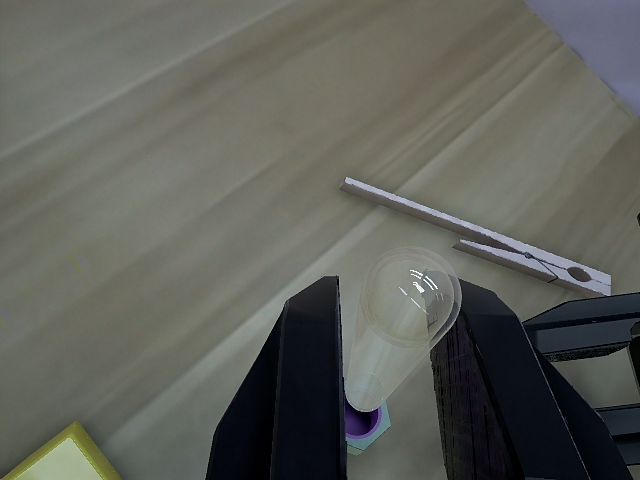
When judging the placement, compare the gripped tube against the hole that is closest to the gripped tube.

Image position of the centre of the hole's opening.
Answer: [356, 412]

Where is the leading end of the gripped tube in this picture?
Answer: [365, 391]

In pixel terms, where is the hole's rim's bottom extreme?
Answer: [356, 435]

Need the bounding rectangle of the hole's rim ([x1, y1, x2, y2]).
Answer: [334, 390, 378, 435]

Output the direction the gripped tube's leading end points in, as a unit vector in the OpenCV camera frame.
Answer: [0.03, 0.34, 0.94]

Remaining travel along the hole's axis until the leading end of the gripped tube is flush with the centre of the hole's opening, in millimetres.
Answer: Unclear when looking along the axis: about 0 to 14 mm. A look from the side would help.

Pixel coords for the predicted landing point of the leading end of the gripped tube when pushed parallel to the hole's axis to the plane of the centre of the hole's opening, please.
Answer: [364, 392]

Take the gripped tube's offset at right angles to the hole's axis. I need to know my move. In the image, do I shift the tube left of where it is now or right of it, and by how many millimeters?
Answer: Left of it, 3.3 mm

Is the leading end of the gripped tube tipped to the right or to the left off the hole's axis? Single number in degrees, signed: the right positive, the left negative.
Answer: 1

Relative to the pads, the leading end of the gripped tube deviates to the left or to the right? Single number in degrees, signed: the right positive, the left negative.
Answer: 1

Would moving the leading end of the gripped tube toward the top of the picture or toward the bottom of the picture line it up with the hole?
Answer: Down

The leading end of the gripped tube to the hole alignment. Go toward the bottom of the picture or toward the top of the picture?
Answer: Down

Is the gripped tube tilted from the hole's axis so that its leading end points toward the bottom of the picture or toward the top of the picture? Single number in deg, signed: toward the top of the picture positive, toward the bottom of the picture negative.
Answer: 2
